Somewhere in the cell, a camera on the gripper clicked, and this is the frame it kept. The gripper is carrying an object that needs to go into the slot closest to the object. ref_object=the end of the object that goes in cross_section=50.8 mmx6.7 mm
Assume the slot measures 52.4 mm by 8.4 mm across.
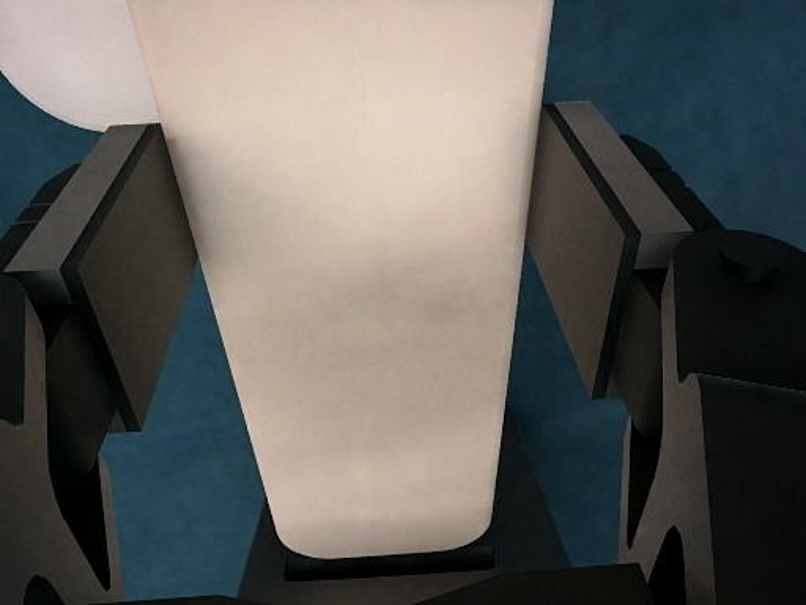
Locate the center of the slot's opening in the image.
(390, 564)
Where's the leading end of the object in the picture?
(386, 545)
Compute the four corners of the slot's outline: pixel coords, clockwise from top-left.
(286, 559), (493, 546), (498, 569), (281, 583)
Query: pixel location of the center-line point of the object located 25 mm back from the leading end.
(382, 488)
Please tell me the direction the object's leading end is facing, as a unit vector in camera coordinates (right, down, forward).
[0.02, 0.75, 0.66]
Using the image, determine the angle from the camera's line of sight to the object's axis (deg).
29
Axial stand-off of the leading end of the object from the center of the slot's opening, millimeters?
3.2 mm
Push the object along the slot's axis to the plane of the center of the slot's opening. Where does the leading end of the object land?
(387, 555)
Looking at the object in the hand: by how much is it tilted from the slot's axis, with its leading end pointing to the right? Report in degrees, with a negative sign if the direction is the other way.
0
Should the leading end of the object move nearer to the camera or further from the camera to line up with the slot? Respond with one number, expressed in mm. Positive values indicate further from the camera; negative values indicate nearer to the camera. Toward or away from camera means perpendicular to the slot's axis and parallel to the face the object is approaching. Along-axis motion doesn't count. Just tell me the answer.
-3.2
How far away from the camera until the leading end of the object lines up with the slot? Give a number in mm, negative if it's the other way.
-3.2
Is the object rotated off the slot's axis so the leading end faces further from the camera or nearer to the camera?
Further
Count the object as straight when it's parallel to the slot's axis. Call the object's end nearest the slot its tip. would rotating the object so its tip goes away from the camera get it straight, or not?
no
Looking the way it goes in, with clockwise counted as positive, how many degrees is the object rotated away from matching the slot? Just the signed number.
-2
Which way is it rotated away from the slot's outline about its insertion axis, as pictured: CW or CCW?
CCW
